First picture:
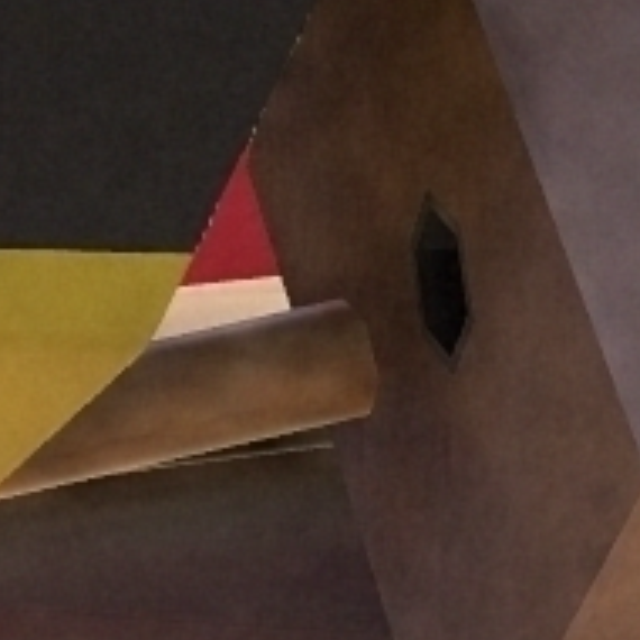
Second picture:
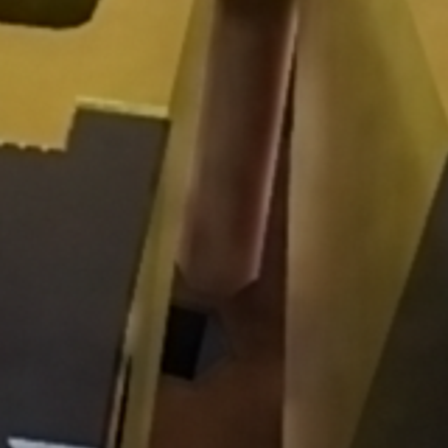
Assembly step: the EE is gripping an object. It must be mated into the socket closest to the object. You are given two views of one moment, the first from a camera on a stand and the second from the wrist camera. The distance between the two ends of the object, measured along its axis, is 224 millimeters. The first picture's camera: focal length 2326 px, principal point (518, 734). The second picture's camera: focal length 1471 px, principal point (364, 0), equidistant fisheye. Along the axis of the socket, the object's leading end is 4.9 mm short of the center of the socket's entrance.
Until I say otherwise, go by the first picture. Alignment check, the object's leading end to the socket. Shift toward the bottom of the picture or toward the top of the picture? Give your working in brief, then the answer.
Leading end at (356, 356), socket at (440, 282)
Gap along the axis ≈ 4.9 mm
Pushed straight in, it lands at (426, 348)
Its miss has a component of 64.0 px toward the bottom of the picture
Scale that way ≈ 15.41 px/mm
Offset = 64.0 / 15.41 = 4.2 mm
Answer: up
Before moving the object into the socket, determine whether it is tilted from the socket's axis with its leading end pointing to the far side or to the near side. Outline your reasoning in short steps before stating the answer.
If it were straight, the object would be seen about 73° from end-on
It's seen about 71° from end-on
Its back end leans 73 - 71 = 2° to the near side, so its leading end points to the far side
Answer: far side
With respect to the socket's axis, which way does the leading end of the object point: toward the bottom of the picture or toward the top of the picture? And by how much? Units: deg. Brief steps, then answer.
Leading end at (356, 356)
10 mm back along its center line: (213, 388)
If it were straight, that would be at (209, 373)
The difference has a component of 15.5 px toward the bottom of the picture
At about 15.64 px/mm, that's 15.5 / 15.64 = 1.0 mm
Its back end leans asin(1.0 / 10) = 6° that way, so its leading end points toward the top of the picture
Answer: up, 6 degrees
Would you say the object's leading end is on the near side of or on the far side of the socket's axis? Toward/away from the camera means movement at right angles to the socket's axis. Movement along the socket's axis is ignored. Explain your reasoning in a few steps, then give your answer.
The first picture: leading end at (356, 356), socket at (440, 282)
The second picture: leading end at (216, 268), socket at (175, 340)
Let g be the gap along the axis, d the offset away from the first picture's camera, and s the offset downward in the first picture
s ≈ 4.2 mm
In the first picture it looks 6.1 mm out along the axis: 0.94 g + 0.33 d = 6.1
In the second picture it looks 2.3 mm across the axis (right is positive): 0.92 d - 0.4 s = 2.3
Solving: g = 5.0 mm, d = 4.3 mm
Answer: far side
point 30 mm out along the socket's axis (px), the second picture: (228, 98)
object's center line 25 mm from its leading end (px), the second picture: (248, 45)
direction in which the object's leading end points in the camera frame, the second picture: [-0.16, 0.84, 0.51]
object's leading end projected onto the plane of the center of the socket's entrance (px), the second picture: (208, 302)
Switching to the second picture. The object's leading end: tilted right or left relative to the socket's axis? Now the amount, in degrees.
right, 4 degrees
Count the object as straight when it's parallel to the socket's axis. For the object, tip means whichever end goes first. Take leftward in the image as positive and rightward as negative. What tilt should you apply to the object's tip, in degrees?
4°
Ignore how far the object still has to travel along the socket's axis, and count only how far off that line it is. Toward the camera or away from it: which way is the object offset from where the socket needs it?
Away
